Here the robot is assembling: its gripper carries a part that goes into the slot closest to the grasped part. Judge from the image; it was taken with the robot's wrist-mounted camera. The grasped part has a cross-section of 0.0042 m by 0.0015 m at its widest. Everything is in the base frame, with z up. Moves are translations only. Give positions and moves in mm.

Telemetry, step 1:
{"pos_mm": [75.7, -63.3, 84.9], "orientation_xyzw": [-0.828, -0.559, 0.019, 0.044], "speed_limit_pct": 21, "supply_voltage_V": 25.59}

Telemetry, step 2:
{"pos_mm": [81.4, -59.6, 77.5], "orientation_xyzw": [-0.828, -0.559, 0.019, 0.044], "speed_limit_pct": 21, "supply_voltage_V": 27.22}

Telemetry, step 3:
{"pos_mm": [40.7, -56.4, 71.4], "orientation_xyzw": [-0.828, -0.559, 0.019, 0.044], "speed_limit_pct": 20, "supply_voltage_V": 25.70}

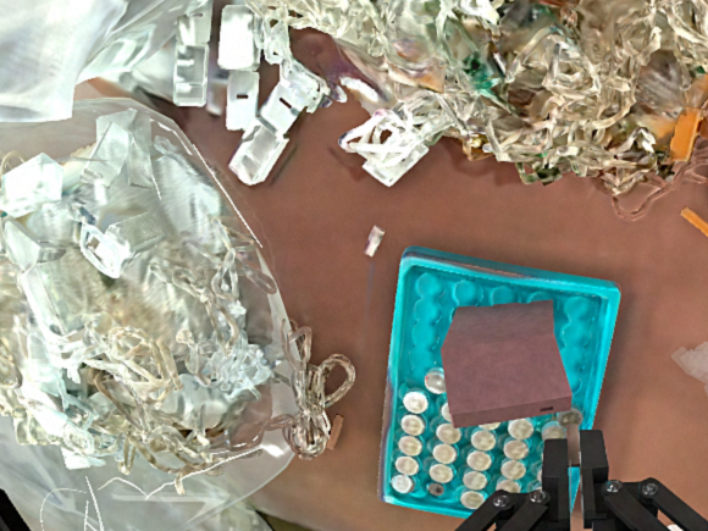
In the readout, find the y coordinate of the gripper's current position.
-56.4
